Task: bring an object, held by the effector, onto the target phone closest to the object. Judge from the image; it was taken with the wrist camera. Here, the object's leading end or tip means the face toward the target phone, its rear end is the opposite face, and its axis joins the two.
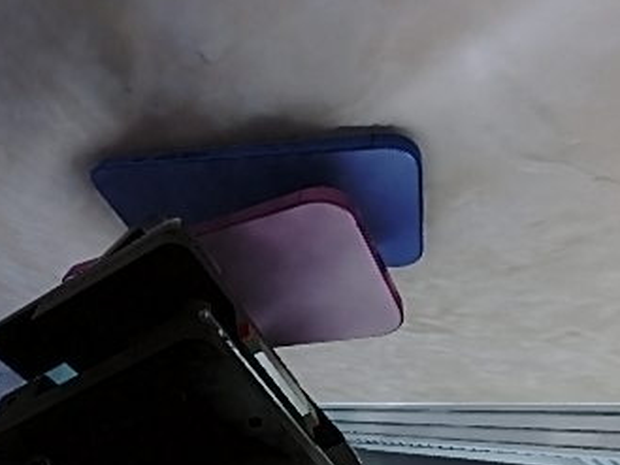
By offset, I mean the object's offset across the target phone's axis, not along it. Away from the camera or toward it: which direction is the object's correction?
Toward the camera.
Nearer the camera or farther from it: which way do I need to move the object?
Nearer the camera.
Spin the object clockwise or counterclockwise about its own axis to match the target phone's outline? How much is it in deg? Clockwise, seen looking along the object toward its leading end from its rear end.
Clockwise, 15°
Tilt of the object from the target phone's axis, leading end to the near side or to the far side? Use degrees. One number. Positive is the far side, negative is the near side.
13
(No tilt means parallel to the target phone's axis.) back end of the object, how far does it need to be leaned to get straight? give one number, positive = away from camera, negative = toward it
+13°
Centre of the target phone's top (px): (242, 217)
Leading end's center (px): (214, 289)
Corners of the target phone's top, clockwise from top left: (78, 168), (421, 143), (422, 271), (148, 255)
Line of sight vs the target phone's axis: 54°
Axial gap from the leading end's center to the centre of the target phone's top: 31.1 mm
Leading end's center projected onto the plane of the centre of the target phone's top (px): (233, 235)
